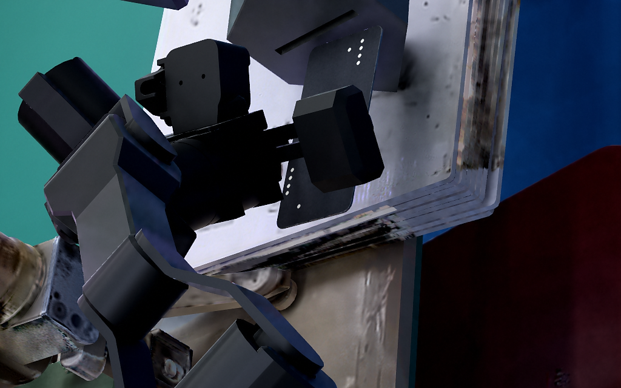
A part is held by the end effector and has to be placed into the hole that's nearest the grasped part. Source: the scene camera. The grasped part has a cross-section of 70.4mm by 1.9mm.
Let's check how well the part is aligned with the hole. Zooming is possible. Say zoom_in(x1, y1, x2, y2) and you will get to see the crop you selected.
zoom_in(200, 0, 540, 340)
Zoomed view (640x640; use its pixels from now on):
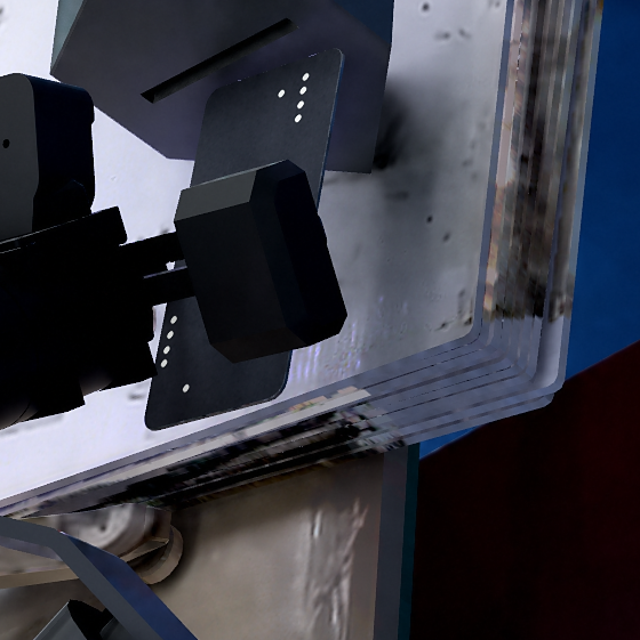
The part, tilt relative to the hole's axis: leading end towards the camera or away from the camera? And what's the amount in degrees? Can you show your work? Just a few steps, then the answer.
If it were straight, the part would be seen about 51° from end-on
It's seen about 59° from end-on
Its back end leans 59 - 51 = 8° away from the camera, so its leading end points towards the camera
Answer: 8° towards
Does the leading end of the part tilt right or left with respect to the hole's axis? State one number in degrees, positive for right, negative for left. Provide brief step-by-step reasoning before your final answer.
Leading end at (276, 68)
50 mm back along its center line: (255, 182)
If it were straight, that would be at (268, 173)
The difference has a component of 12.3 px left
At about 2.7 px/mm, that's 12.3 / 2.7 = 4.6 mm
Its back end leans asin(4.6 / 50) = 5° that way, so its leading end points right
Answer: +5
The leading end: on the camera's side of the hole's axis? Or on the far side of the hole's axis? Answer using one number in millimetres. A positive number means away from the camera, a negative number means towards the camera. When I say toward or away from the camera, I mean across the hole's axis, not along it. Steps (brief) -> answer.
Leading end at (276, 68), hole at (218, 61)
Gap along the axis ≈ 7.0 mm
Pushed straight in, it lands at (277, 54)
Its miss has a component of 12.1 px towards the camera
Scale that way ≈ 1.66 px/mm
Offset = 12.1 / 1.66 = 7.3 mm
Answer: -7.3
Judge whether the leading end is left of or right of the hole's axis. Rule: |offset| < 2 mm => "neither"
right
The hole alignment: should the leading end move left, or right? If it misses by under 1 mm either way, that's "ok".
left
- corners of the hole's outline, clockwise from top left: (139, 94), (286, 17), (300, 27), (152, 104)
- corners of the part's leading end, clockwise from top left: (213, 88), (338, 45), (342, 48), (216, 91)
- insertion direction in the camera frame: [0.07, -0.82, 0.56]
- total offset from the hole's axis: 23.4 mm
